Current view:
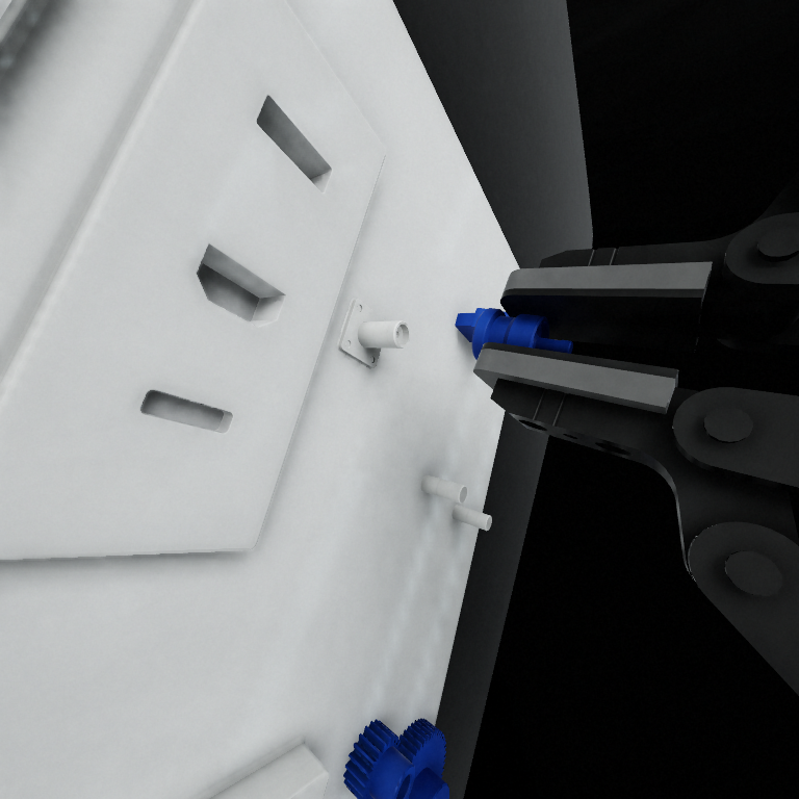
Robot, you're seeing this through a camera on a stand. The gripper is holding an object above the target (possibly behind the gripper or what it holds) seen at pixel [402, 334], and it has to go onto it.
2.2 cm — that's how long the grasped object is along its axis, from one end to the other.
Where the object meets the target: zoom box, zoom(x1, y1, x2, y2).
zoom(390, 200, 650, 460)
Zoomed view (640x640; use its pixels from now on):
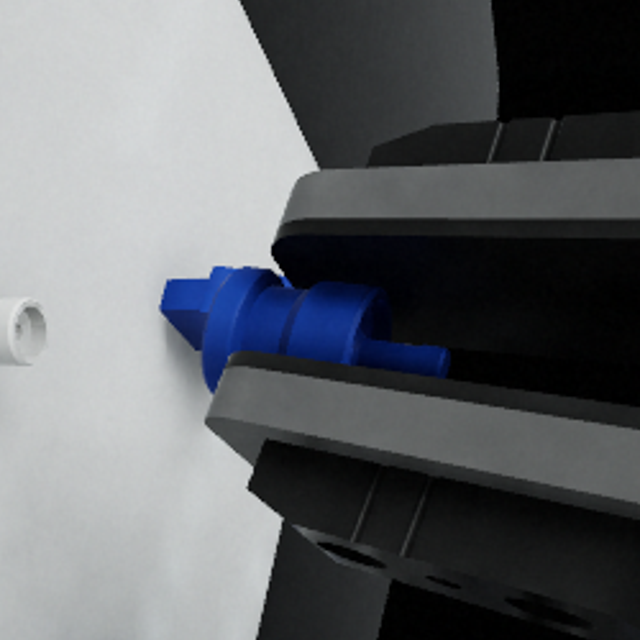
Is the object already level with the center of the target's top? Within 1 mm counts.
No
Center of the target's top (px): [31, 332]
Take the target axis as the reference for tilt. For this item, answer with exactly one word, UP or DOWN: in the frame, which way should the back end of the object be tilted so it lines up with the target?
UP
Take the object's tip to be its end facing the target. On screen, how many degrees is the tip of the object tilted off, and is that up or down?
8.4°, up
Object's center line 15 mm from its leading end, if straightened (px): [377, 333]
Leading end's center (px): [231, 333]
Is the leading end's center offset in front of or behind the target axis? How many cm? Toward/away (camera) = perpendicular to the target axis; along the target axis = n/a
0.2 cm behind
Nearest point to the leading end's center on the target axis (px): [223, 331]
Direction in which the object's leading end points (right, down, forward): [-0.78, -0.25, 0.58]
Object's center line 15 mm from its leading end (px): [373, 356]
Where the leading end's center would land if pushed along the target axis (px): [41, 334]
